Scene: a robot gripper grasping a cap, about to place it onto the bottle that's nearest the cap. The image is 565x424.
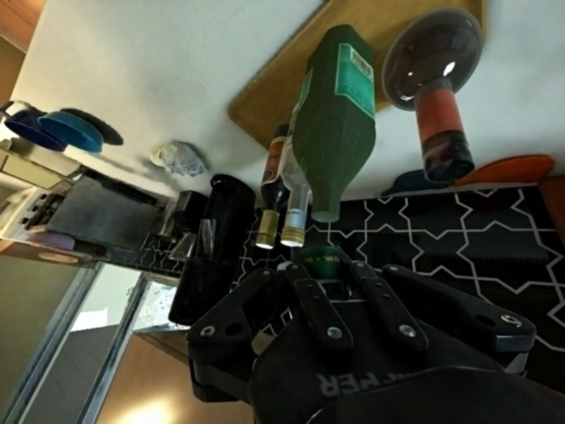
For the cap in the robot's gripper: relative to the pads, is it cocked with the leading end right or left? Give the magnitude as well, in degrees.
0°
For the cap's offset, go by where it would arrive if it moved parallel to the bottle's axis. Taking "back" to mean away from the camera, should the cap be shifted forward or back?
back
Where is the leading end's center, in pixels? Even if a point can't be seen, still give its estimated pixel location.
[318, 250]
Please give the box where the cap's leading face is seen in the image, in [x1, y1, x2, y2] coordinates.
[299, 245, 338, 255]
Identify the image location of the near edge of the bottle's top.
[325, 211]
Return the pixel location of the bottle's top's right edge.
[339, 218]
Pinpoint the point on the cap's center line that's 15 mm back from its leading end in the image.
[320, 270]
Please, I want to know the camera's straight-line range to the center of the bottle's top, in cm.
17.6 cm
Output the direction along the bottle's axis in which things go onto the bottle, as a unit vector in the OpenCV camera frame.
[0.17, -0.91, 0.39]
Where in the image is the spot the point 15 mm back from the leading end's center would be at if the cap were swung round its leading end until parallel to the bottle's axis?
[316, 270]
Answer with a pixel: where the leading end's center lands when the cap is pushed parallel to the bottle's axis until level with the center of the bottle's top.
[321, 212]
